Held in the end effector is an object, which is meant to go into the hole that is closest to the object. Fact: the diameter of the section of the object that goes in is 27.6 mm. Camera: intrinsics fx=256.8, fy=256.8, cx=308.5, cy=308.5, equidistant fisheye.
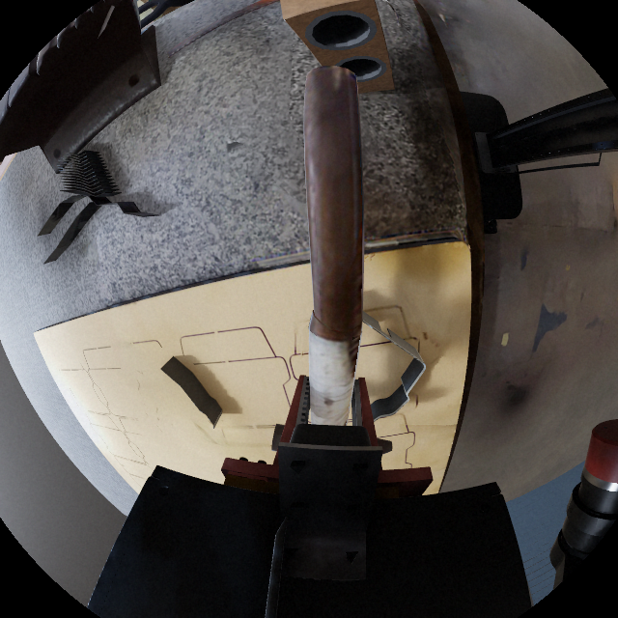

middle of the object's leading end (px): (331, 77)
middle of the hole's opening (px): (341, 32)
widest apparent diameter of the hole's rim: 58 px
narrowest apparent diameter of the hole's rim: 31 px
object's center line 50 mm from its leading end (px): (333, 163)
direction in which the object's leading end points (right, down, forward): [-0.01, -0.94, -0.34]
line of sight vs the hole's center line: 49.1°
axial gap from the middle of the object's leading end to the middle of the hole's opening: 2.5 cm
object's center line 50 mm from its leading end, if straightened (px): (345, 163)
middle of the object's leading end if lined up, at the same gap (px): (349, 66)
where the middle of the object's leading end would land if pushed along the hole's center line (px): (324, 43)
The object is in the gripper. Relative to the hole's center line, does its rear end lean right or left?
left
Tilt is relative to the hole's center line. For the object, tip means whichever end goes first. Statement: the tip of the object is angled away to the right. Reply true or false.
true
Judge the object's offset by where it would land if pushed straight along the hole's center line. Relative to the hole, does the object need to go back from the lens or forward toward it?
Forward toward the lens, 9 mm.
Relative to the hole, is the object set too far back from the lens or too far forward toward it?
Too far back from the lens, 9 mm.
